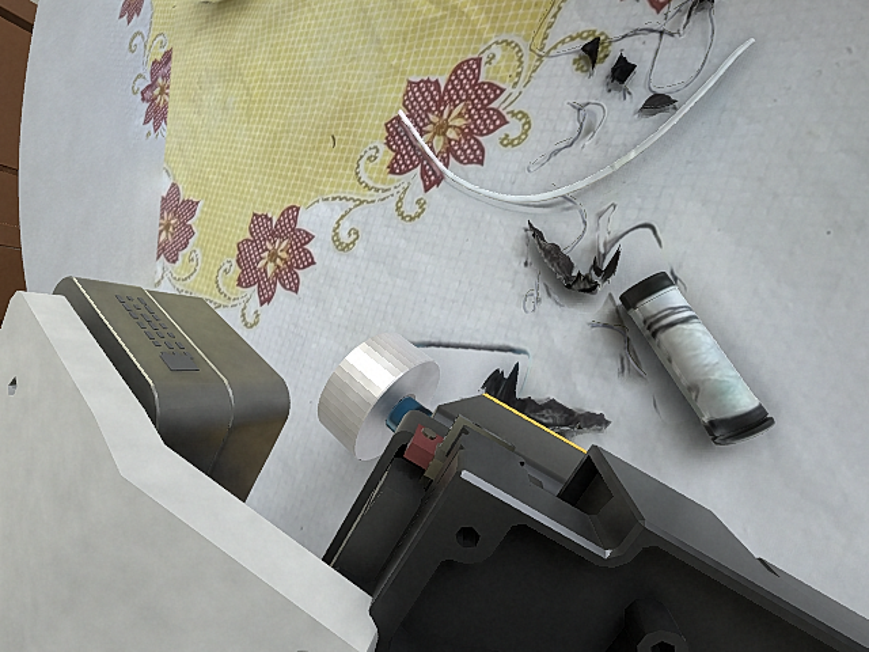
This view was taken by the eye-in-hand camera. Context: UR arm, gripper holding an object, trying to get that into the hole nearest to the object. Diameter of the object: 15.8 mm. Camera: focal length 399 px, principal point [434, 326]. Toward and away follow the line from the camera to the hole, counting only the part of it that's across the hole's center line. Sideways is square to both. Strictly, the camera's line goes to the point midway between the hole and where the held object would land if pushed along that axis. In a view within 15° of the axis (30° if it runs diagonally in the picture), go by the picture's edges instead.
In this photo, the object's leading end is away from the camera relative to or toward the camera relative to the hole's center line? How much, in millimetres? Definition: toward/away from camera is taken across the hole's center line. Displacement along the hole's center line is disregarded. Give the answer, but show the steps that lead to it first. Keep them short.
Leading end at [399, 411], hole at [400, 411]
Gap along the axis ≈ 0.9 mm
Pushed straight in, it lands at [397, 410]
Its miss has a component of 3.2 px toward the camera
Scale that way ≈ 0.92 px/mm
Offset = 3.2 / 0.92 = 3.5 mm
So: toward, 3.5 mm
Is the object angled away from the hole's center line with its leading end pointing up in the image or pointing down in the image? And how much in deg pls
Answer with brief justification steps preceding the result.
Leading end at [399, 411]
10 mm back along its center line: [417, 427]
If it were straight, that would be at [417, 427]
The difference has a component of 0.1 px down in the image
At about 2.67 px/mm, that's 0.1 / 2.67 = 0.0 mm
Its back end leans asin(0.0 / 10) = 0° that way
So: 0°
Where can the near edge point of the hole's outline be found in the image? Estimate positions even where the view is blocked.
[394, 406]
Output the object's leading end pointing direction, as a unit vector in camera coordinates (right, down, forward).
[-0.74, -0.52, 0.43]
